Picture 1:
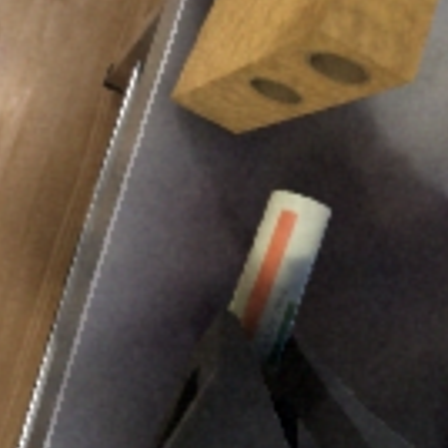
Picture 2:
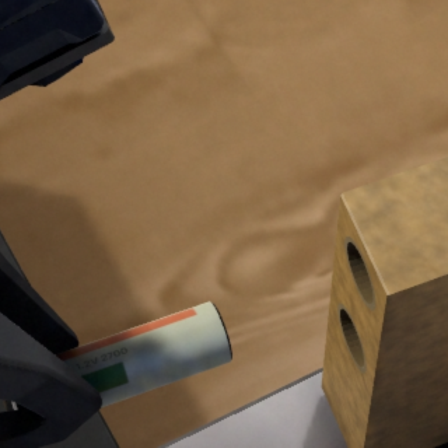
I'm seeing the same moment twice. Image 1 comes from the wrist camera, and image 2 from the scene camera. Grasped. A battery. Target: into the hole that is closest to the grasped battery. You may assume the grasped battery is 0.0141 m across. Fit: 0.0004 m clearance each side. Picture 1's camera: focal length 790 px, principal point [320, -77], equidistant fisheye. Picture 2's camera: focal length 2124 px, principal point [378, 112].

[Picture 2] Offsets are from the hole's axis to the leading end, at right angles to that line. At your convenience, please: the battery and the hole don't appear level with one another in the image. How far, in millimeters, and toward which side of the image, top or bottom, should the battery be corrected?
Toward the top, 2 mm

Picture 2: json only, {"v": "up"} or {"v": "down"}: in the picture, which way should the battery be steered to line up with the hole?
{"v": "up"}

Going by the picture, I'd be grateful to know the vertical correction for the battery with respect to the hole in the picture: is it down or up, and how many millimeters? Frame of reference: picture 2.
Up, 2 mm

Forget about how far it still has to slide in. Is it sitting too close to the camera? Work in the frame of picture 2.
Yes

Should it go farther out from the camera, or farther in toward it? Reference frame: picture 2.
Farther out from the camera, 2 mm.
